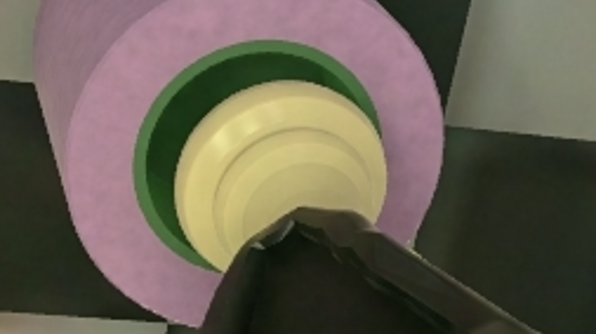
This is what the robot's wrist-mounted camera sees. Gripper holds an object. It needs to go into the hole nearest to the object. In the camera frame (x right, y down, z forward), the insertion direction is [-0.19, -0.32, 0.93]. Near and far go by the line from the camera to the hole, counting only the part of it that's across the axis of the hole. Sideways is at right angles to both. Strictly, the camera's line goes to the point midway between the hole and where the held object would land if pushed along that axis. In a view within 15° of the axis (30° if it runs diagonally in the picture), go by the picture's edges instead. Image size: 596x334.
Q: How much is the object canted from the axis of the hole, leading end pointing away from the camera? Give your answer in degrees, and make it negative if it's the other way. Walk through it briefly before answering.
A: If it were straight, the object would be seen about 27° from end-on
It's seen about 30° from end-on
Its back end leans 30 - 27 = 3° further from the camera, so its leading end points nearer to the camera
Final answer: -3
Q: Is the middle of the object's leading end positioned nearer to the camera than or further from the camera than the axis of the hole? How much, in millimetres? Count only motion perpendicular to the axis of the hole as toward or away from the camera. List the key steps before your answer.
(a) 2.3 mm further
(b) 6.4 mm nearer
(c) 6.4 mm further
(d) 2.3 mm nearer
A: Leading end at [276, 175], hole at [259, 160]
Gap along the axis ≈ 1.1 mm
Pushed straight in, it lands at [274, 171]
Its miss has a component of 17.1 px further from the camera
Scale that way ≈ 7.59 px/mm
Offset = 17.1 / 7.59 = 2.3 mm
Final answer: a
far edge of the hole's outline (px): [309, 247]
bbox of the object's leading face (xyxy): [172, 77, 377, 269]
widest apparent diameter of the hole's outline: 230 px
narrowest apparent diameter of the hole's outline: 205 px
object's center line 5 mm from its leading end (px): [287, 194]
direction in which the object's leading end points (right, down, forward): [-0.22, -0.36, 0.91]
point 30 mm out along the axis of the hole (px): [325, 275]
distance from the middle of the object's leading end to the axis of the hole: 2.4 mm
